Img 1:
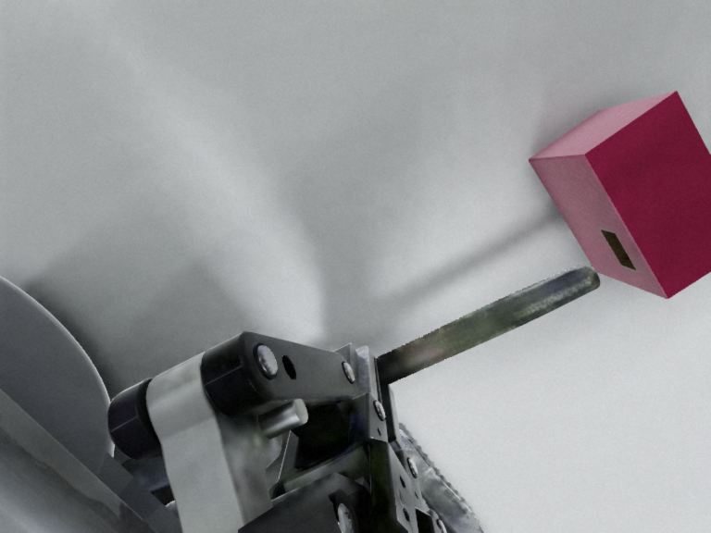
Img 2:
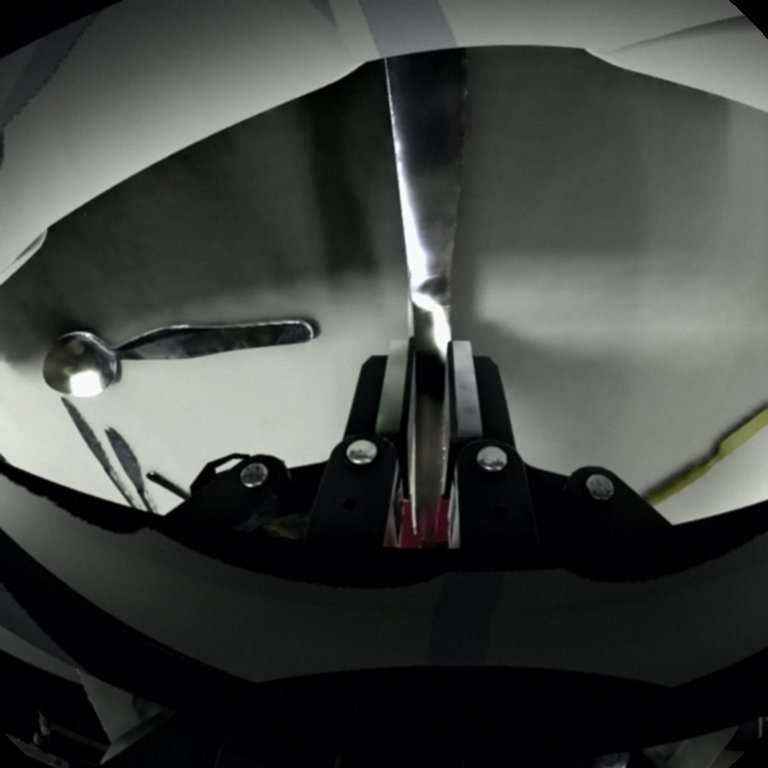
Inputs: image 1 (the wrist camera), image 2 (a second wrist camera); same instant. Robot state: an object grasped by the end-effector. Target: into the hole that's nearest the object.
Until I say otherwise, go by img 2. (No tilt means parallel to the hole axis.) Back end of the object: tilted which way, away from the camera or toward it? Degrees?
Away from the camera, 3°
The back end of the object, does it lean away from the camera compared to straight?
Yes
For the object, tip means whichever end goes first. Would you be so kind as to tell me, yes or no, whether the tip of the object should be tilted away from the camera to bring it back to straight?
Yes
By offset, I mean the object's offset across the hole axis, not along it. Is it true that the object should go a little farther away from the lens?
No
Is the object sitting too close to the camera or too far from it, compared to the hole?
Too far
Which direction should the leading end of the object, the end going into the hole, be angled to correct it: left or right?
right
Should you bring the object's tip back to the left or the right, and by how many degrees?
The right, 9°
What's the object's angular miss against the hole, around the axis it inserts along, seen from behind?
26 degrees counterclockwise
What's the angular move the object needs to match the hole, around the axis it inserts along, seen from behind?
26 degrees clockwise
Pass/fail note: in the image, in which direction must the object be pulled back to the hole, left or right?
Right
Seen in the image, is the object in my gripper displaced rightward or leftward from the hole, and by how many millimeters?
Leftward, 3 mm
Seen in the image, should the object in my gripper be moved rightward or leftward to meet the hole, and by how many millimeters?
Rightward, 3 mm
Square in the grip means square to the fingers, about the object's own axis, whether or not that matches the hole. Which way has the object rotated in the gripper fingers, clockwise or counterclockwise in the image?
Counterclockwise
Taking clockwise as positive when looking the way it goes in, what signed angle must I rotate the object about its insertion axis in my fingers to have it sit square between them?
30°
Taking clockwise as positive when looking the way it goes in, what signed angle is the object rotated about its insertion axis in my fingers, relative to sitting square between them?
-30°
